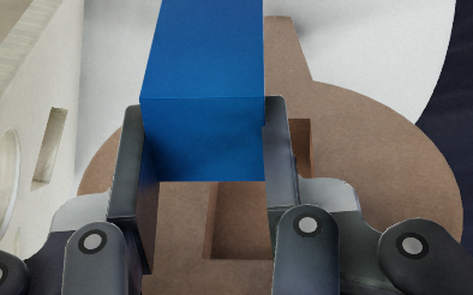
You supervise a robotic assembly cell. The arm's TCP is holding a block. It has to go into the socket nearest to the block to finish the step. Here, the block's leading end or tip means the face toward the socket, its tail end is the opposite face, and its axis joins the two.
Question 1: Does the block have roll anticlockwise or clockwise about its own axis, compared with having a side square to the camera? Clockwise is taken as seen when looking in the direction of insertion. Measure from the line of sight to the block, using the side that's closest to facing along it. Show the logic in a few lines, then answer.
Across its leading end, its midline runs from (167, 106) to (265, 105)
Square to the camera, that would run from (166, 110) to (264, 101)
So it's rolled about 6° clockwise
Answer: Clockwise
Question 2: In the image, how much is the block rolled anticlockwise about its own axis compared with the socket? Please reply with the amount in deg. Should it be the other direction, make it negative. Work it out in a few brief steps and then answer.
Across its leading end, its midline runs from (167, 106) to (265, 105)
Matched to the socket, that would run from (167, 105) to (265, 105)
So it's rolled about 1° anticlockwise
Answer: +1
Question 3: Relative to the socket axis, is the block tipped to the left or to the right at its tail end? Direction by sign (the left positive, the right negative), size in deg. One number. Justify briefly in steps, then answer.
Leading end at (215, 105)
20 mm back along its center line: (211, 52)
If it were straight, that would be at (210, 48)
The difference has a component of 0.4 px to the right
At about 3.59 px/mm, that's 0.4 / 3.59 = 0.1 mm
Its tail end leans asin(0.1 / 20) = 0° that way
Answer: 0
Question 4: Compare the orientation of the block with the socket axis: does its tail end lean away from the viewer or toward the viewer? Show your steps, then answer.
If it were straight, the block would be seen about 54° from end-on
It's seen about 48° from end-on
Its tail end leans 54 - 48 = 6° toward the viewer, so its leading end points away from the viewer
Answer: Toward
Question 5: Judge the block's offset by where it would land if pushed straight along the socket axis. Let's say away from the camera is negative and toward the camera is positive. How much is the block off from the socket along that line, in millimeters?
-2.2 mm
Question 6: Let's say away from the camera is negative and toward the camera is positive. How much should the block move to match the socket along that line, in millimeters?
+2.2 mm
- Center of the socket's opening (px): (262, 179)
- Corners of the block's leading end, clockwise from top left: (177, 47), (263, 46), (266, 182), (153, 182)
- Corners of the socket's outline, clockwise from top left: (218, 118), (310, 118), (322, 260), (201, 259)
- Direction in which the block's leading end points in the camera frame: [0.06, 0.80, 0.59]
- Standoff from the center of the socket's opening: 28.3 mm
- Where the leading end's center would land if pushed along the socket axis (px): (221, 177)
